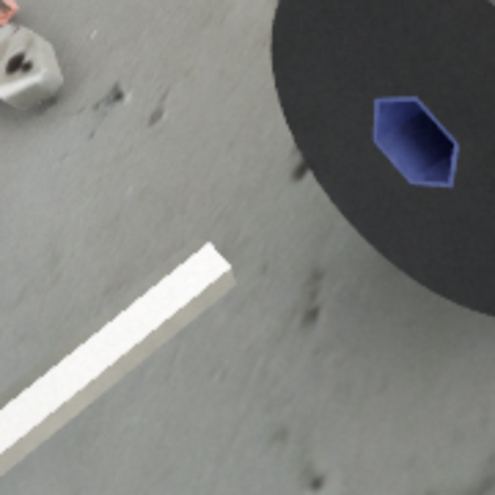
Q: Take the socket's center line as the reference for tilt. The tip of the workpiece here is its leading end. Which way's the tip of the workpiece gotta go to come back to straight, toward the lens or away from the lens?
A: Away
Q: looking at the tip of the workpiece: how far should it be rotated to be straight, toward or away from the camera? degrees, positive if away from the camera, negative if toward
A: +6°
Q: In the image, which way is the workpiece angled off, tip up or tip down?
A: Tip up
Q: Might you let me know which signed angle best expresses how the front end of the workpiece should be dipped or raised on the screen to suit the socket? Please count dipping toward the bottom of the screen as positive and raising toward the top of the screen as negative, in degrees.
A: +7°
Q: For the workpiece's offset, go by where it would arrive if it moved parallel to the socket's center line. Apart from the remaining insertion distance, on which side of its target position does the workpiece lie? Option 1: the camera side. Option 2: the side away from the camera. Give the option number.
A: 2
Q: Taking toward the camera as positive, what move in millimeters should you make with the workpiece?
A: 5 mm
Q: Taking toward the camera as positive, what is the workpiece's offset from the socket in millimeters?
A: -5 mm
